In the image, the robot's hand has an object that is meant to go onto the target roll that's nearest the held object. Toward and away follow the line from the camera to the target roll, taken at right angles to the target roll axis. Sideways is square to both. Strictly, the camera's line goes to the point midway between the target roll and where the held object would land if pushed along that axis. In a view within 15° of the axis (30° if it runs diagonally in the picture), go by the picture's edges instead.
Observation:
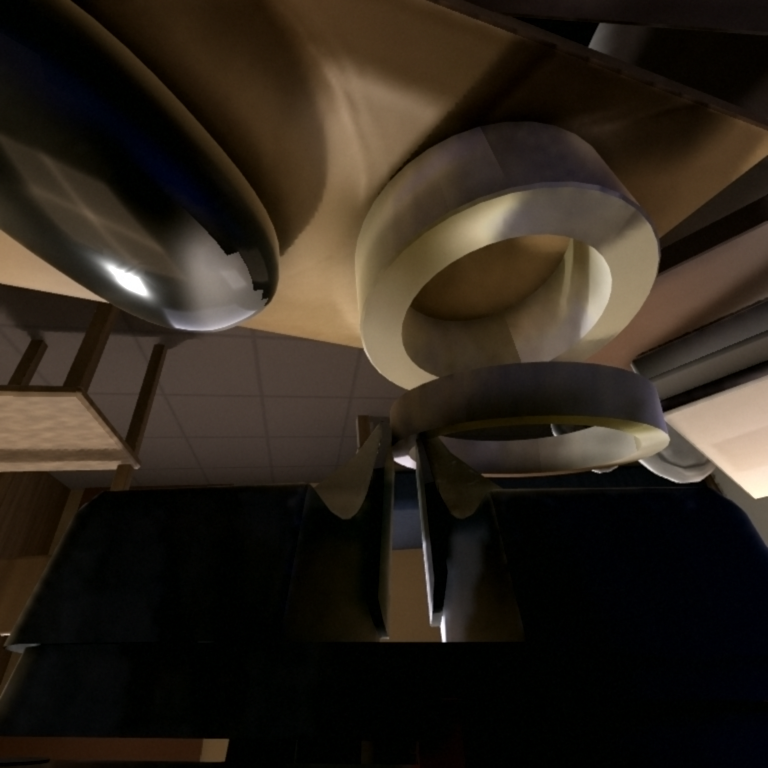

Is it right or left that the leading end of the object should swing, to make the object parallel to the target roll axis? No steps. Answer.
Left
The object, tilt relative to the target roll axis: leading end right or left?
Right
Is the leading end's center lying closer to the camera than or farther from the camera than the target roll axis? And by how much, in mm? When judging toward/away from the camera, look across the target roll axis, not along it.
Farther, 12.8 mm
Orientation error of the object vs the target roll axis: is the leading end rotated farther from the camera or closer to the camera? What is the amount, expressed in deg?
Closer, 7 deg
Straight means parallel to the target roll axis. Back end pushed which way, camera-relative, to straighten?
Toward the camera.
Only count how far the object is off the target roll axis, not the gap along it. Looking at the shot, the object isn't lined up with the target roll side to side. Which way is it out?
Left
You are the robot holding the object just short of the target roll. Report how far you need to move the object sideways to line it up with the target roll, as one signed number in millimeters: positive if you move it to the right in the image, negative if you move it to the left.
+7.3 mm
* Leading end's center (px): (511, 415)
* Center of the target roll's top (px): (502, 323)
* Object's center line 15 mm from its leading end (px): (516, 455)
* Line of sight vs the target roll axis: 52 deg
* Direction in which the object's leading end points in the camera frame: [0.03, -0.92, 0.39]
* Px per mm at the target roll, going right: 2.7
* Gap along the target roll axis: 31.8 mm
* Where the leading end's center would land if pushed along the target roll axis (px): (490, 348)
